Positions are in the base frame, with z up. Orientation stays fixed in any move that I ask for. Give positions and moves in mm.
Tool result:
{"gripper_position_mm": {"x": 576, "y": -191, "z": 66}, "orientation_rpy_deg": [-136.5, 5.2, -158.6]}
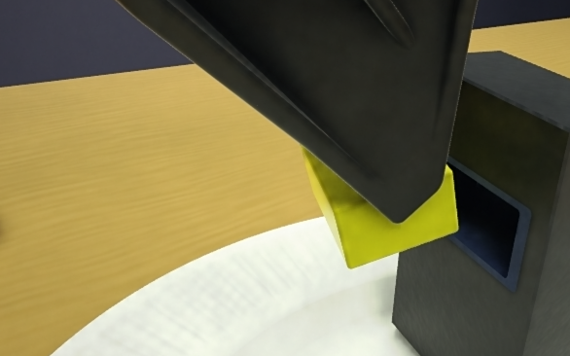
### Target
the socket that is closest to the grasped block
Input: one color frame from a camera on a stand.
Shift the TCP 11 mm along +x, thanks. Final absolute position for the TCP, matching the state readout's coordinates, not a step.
{"x": 587, "y": -191, "z": 66}
